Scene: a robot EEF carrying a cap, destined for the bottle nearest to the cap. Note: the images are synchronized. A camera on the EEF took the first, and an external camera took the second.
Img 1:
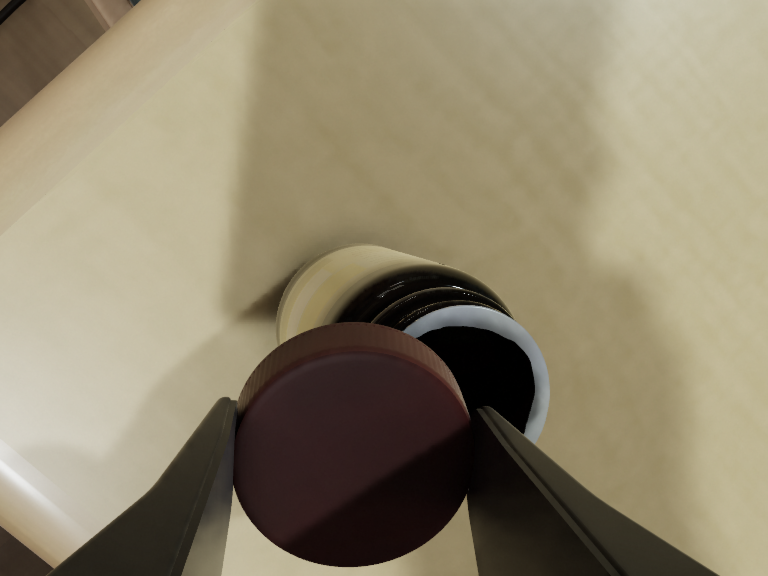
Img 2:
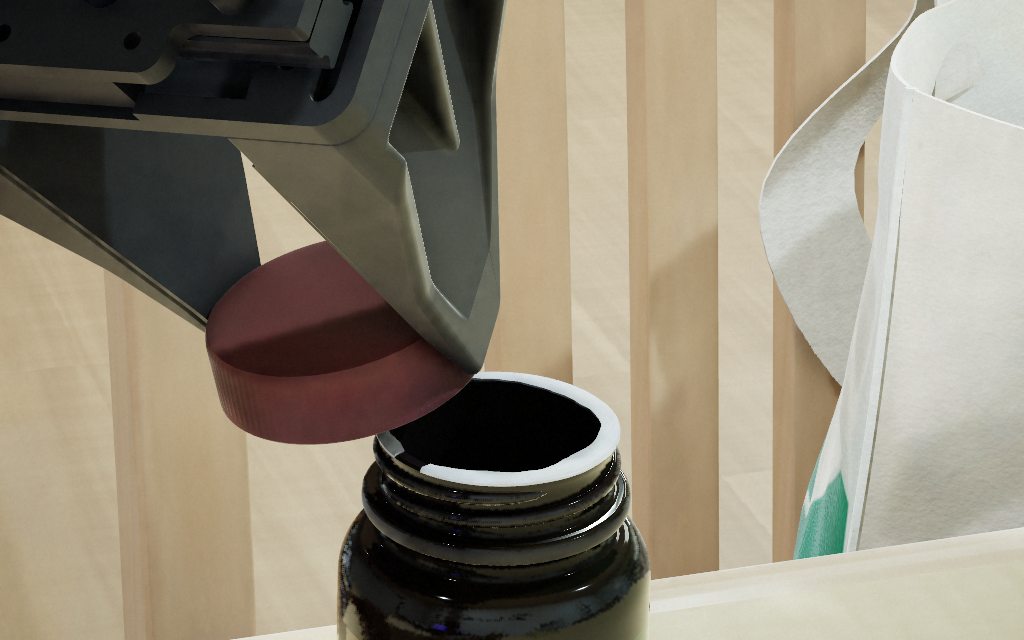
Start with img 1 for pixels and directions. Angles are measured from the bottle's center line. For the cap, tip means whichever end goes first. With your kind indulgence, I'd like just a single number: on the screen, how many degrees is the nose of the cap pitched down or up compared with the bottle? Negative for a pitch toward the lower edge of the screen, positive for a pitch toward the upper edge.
+10°
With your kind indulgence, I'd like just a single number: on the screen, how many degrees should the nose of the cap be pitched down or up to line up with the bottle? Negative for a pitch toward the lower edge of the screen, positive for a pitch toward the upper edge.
-10°
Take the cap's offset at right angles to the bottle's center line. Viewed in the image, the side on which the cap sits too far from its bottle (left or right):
Left
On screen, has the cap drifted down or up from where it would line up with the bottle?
Down
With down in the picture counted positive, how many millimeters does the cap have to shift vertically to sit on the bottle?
-2.5 mm
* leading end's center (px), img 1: x=351, y=431
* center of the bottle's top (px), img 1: x=462, y=400
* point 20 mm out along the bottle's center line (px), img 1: x=505, y=431
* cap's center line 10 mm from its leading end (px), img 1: x=354, y=459
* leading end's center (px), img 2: x=353, y=367
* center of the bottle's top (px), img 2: x=497, y=424
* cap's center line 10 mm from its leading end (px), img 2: x=338, y=310
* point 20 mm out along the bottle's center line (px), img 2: x=500, y=301
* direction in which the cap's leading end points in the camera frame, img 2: [0.20, 0.84, 0.50]
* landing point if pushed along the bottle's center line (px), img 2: x=353, y=398
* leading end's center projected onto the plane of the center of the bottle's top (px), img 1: x=344, y=422
